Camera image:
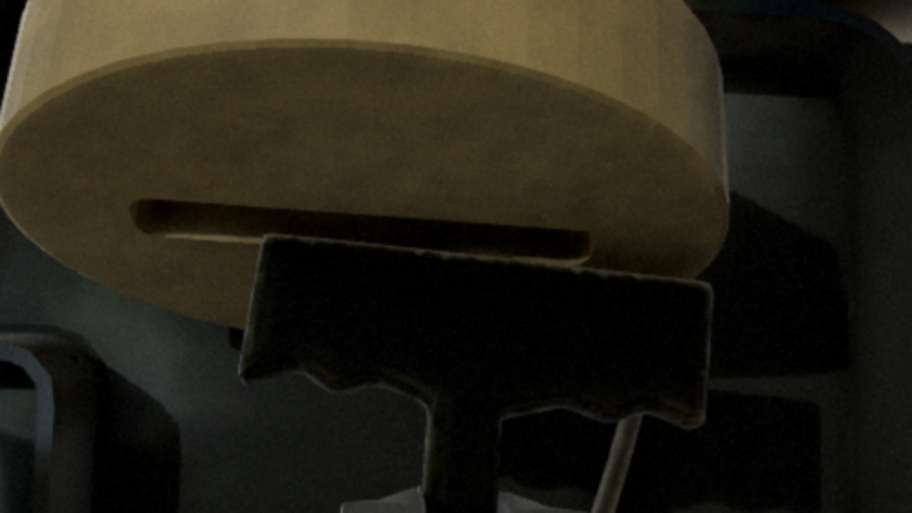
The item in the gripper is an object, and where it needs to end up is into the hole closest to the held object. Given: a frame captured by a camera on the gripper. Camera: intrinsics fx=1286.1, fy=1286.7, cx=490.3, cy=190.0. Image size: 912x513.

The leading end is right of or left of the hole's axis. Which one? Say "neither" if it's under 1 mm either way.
Right

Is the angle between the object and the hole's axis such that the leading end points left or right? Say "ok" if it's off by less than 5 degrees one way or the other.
ok

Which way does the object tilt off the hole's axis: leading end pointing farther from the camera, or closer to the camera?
Closer

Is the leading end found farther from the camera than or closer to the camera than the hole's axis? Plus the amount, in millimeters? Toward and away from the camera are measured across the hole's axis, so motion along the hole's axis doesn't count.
Farther, 0.8 mm

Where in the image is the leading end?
(488, 261)

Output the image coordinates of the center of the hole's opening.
(366, 233)

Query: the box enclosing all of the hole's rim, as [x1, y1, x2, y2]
[125, 197, 602, 267]

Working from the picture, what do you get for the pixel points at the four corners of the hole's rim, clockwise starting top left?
(125, 197), (602, 232), (585, 267), (138, 235)

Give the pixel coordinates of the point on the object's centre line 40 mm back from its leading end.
(467, 481)

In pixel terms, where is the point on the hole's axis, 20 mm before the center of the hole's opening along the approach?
(358, 336)

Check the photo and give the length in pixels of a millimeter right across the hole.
5.4

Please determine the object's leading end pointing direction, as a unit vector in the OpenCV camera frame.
[0.09, -0.95, 0.30]

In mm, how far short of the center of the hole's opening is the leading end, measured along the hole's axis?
3.8 mm

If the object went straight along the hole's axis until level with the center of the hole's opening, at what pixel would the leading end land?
(489, 242)

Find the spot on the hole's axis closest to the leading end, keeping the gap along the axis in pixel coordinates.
(364, 252)

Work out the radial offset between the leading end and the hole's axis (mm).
22.8 mm
